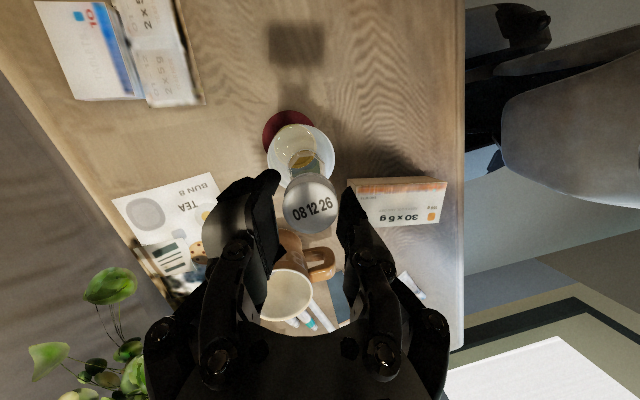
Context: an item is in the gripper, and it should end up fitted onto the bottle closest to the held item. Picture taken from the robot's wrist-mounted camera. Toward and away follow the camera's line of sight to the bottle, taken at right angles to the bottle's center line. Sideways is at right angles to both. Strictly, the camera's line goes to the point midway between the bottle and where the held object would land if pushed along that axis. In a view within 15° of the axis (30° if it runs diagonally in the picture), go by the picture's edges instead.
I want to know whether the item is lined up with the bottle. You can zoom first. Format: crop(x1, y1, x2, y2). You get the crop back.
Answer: crop(240, 120, 360, 240)
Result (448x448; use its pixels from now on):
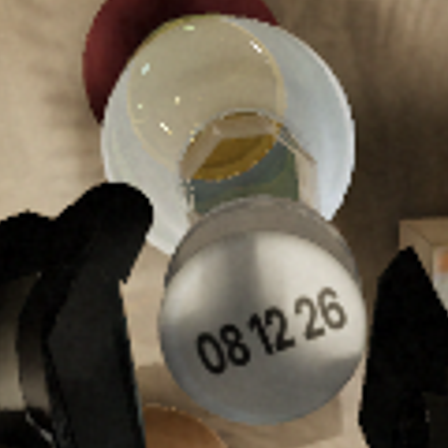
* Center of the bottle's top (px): x=253, y=197
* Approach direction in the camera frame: [-0.16, -0.33, 0.93]
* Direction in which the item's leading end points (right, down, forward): [-0.04, -0.32, 0.94]
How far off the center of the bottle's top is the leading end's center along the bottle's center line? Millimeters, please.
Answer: Hard to tell from nearly end-on: about 12 to 27 mm. A look from the side would help.
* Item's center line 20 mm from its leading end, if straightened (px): x=279, y=333
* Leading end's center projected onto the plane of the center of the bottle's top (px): x=251, y=258
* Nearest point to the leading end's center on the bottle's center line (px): x=265, y=220
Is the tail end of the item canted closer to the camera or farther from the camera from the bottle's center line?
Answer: Closer
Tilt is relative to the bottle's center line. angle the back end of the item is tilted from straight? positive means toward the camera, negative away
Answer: +3°
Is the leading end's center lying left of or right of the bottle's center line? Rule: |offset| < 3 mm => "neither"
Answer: Left
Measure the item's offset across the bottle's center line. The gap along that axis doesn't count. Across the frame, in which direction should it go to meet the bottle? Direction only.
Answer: right
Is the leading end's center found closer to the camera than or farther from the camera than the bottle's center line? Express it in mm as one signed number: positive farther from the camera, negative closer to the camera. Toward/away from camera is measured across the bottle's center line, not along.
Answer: 10.8
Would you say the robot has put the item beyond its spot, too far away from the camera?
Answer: Yes
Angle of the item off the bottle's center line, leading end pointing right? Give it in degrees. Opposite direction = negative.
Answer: 6
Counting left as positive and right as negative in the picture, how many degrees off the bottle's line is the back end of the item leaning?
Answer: 6°
